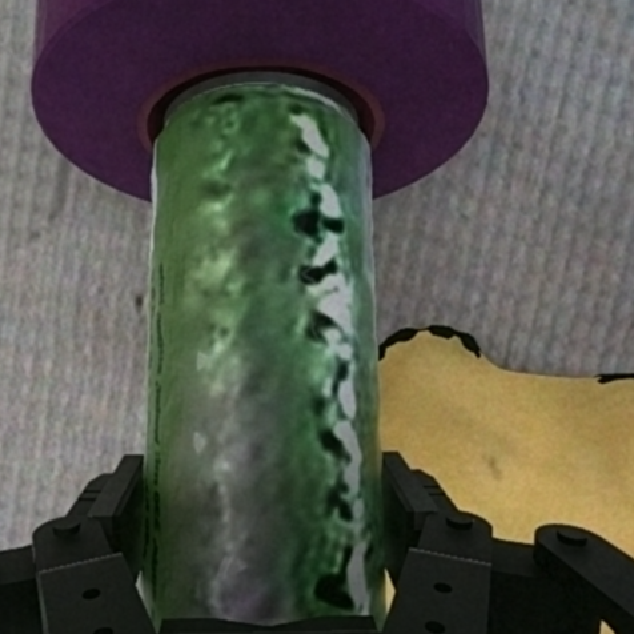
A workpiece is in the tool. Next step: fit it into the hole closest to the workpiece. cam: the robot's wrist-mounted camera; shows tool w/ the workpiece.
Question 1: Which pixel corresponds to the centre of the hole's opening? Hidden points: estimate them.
[260, 137]
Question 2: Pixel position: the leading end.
[261, 130]
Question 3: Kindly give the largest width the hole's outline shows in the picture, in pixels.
228 px
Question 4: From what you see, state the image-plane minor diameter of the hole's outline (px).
120 px
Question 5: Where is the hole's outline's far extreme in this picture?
[261, 186]
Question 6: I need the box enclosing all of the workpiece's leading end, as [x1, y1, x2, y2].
[164, 70, 357, 174]
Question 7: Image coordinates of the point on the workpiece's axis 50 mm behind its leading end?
[261, 312]
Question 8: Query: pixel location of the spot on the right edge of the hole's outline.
[373, 135]
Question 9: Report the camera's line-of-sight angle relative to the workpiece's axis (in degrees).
60 deg
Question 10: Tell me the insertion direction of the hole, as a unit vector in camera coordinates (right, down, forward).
[-0.01, -0.98, 0.18]
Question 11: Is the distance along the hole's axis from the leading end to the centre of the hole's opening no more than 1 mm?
Yes
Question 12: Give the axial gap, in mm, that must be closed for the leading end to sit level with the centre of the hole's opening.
0.6 mm
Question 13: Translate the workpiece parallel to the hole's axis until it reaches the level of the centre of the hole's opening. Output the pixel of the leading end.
[261, 128]
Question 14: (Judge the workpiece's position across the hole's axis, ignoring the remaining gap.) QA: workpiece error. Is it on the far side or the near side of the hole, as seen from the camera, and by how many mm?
Near side, 4.4 mm
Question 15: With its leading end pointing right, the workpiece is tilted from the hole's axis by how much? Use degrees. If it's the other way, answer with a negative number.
0
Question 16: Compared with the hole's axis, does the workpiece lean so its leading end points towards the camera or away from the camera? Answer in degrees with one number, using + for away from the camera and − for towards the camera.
0
